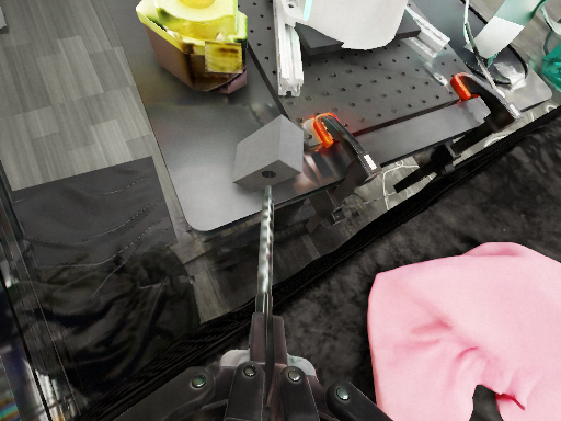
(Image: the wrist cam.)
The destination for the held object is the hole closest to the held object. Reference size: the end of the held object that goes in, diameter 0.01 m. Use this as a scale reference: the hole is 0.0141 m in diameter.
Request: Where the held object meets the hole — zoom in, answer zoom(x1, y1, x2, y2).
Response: zoom(240, 130, 350, 240)
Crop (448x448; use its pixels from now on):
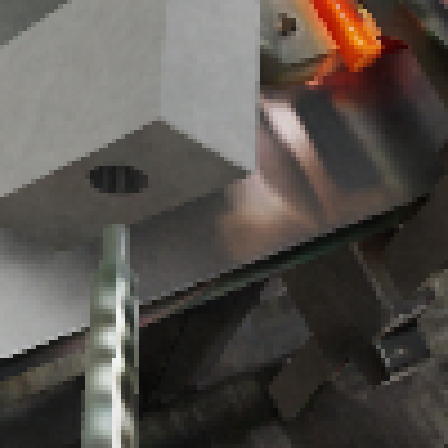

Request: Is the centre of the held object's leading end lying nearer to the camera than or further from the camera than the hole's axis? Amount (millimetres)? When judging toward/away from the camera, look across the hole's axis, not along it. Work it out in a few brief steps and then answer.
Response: Leading end at (116, 233), hole at (118, 180)
Gap along the axis ≈ 14.9 mm
Pushed straight in, it lands at (121, 172)
Its miss has a component of 7.7 px nearer to the camera
Scale that way ≈ 2.15 px/mm
Offset = 7.7 / 2.15 = 3.6 mm
Answer: nearer, 3.6 mm

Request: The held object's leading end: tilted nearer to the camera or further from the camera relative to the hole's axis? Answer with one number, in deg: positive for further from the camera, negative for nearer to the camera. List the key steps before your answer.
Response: If it were straight, the held object would be seen about 65° from end-on
It's seen about 50° from end-on
Its back end leans 65 - 50 = 15° nearer to the camera, so its leading end points further from the camera
Answer: 15

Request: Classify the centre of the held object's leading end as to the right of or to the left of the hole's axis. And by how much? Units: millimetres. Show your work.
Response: Leading end at (116, 233), hole at (118, 180)
Gap along the axis ≈ 14.9 mm
Pushed straight in, it lands at (121, 172)
Its miss has a component of 2.3 px to the right
Scale that way ≈ 4.46 px/mm
Offset = 2.3 / 4.46 = 0.5 mm
Answer: right, 0.5 mm

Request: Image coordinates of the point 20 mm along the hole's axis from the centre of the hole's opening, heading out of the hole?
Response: (111, 261)

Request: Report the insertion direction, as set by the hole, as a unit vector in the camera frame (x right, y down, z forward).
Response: [0.05, -0.94, 0.34]

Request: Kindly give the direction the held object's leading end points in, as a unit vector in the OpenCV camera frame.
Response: [0.00, -0.82, 0.57]

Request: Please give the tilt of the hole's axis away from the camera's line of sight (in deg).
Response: 62°
